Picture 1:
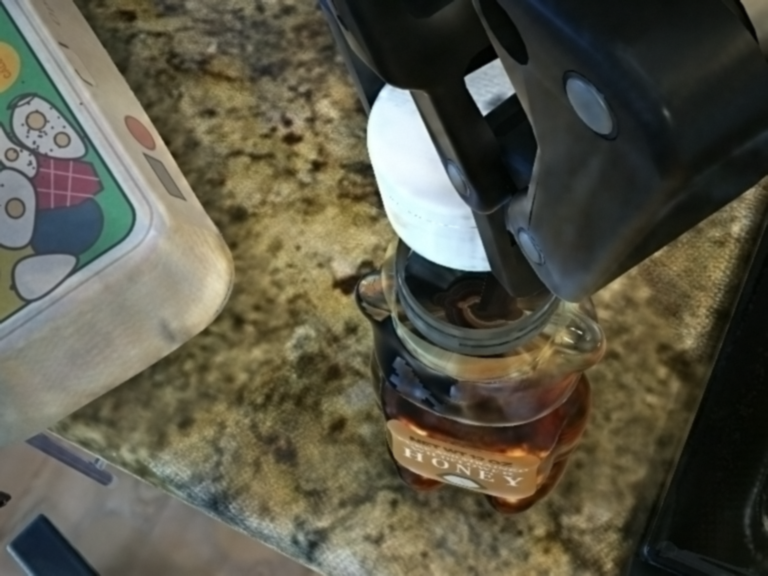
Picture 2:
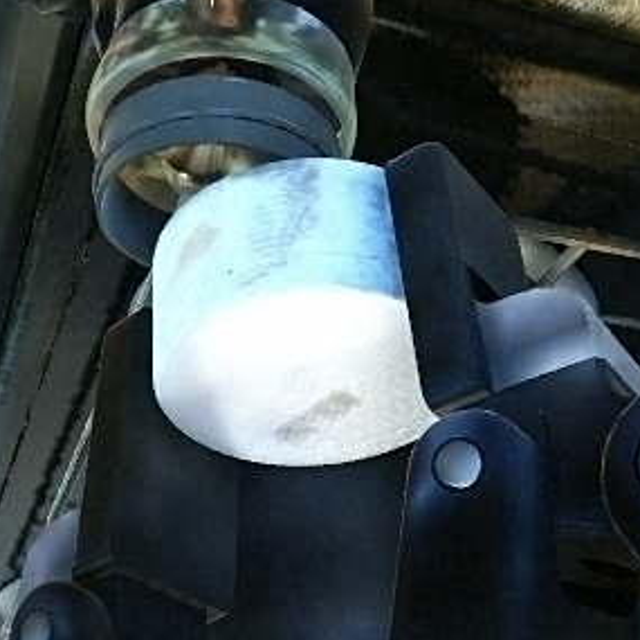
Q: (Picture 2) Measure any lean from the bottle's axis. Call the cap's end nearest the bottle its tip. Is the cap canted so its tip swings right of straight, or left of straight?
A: Left

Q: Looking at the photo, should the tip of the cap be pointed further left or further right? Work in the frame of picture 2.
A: It should be pointed further right.

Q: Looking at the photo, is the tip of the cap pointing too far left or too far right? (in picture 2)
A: It's pointing too far left.

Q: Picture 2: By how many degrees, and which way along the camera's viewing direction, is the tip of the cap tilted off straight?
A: 7° away from the camera

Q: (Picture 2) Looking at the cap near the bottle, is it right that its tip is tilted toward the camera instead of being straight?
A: No

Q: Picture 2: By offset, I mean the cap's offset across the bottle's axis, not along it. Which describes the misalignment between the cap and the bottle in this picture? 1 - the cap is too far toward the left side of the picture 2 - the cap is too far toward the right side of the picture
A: 2
